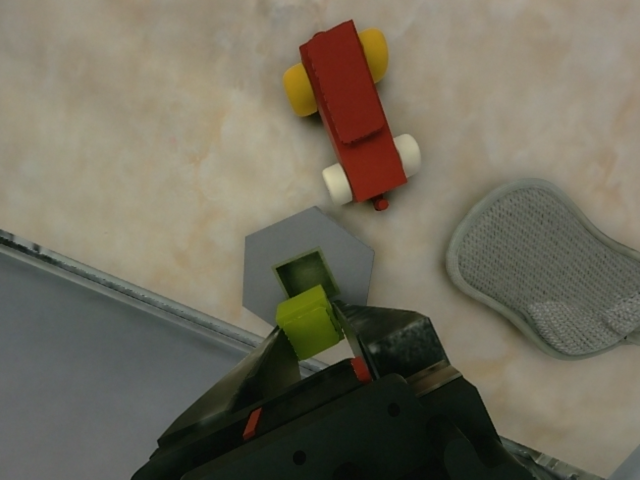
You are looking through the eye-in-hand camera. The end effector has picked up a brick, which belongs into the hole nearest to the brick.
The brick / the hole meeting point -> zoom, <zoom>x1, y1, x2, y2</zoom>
<zoom>210, 160, 420, 370</zoom>
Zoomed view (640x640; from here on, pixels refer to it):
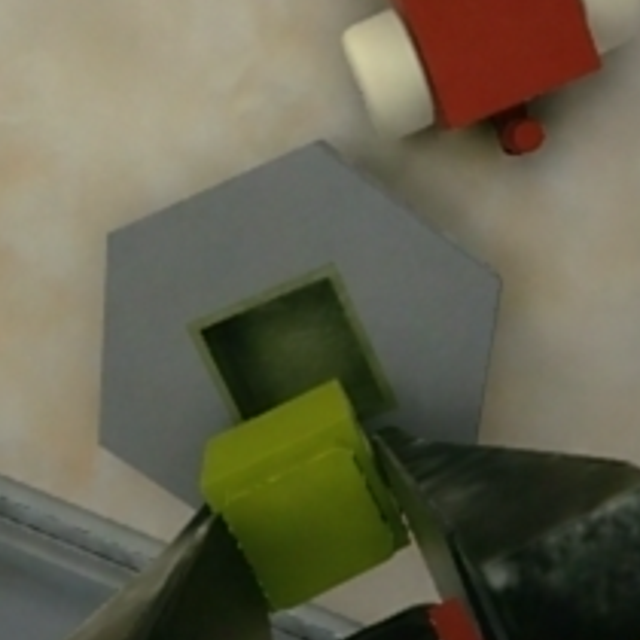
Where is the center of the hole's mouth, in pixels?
(292, 366)
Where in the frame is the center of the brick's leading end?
(302, 467)
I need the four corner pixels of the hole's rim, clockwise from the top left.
(198, 329), (328, 275), (385, 401), (258, 451)
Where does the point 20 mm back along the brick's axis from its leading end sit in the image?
(310, 520)
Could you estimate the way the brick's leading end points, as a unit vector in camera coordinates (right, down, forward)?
[-0.13, -0.16, 0.98]
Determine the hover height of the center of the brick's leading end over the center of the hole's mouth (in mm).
6 mm
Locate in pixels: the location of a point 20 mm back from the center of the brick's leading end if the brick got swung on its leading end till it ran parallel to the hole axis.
(292, 522)
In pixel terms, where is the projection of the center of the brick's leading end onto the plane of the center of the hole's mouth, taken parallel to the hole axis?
(304, 455)
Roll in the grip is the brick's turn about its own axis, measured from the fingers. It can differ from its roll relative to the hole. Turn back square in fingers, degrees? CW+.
+2.2°
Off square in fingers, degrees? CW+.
-2.2°
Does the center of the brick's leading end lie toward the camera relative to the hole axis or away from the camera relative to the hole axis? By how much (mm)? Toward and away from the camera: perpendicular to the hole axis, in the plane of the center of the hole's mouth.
away, 21 mm
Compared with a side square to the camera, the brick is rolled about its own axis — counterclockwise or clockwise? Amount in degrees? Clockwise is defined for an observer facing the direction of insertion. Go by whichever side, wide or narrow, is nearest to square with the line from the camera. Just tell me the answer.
counterclockwise, 17.2 degrees
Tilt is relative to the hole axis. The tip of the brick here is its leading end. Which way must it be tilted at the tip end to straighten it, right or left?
right
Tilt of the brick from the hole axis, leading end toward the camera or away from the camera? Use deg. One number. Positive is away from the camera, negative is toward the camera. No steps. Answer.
2.9
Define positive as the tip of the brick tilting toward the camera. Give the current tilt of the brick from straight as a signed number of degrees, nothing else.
-2.9
